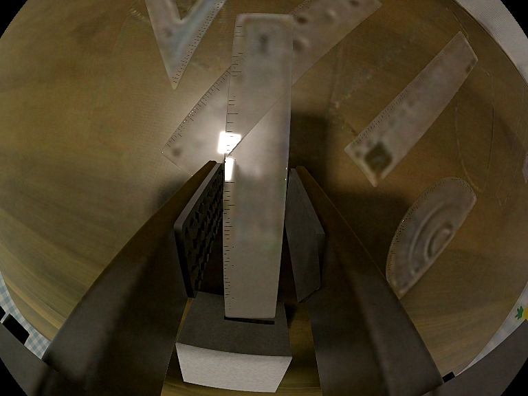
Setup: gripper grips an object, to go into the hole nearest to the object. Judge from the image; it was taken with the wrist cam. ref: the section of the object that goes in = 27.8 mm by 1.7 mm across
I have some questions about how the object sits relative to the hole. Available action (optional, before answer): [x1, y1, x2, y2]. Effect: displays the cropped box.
[120, 130, 380, 390]
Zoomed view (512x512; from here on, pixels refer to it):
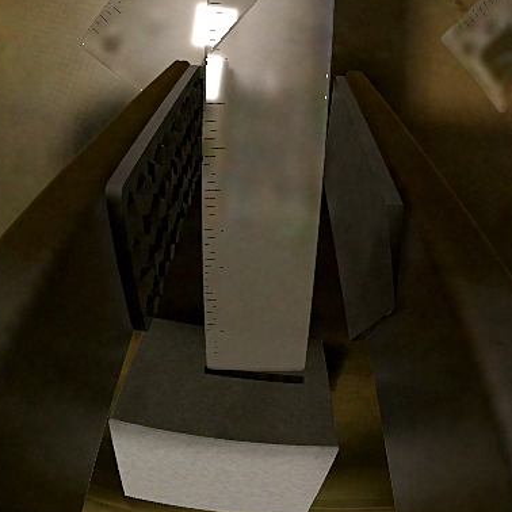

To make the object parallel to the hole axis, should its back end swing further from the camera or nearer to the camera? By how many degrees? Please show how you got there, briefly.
Leading end at (255, 370)
50 mm back along its center line: (260, 211)
If it were straight, that would be at (282, 218)
The difference has a component of 5.1 px further from the camera
At about 1.82 px/mm, that's 5.1 / 1.82 = 2.8 mm
Its back end leans asin(2.8 / 50) = 3° that way, so its leading end points nearer to the camera
Answer: nearer, 3°

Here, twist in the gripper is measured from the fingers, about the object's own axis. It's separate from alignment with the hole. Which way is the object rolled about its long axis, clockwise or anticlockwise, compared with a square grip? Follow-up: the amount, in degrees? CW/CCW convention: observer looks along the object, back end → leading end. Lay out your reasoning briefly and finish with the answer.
Across its leading end, its midline runs from (208, 367) to (301, 371)
Square in the fingers, that would run from (208, 367) to (301, 371)
So it's rolled about 0°
Answer: 0°

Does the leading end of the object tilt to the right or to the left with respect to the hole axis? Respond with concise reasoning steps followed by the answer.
Leading end at (255, 370)
50 mm back along its center line: (260, 211)
If it were straight, that would be at (282, 218)
The difference has a component of 22.7 px to the left
At about 4.33 px/mm, that's 22.7 / 4.33 = 5.2 mm
Its back end leans asin(5.2 / 50) = 6° that way, so its leading end points to the right
Answer: right
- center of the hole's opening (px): (254, 375)
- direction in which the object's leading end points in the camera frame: [-0.05, 0.98, 0.18]
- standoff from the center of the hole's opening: 2.9 mm
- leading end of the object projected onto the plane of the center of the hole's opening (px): (254, 376)
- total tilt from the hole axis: 7°
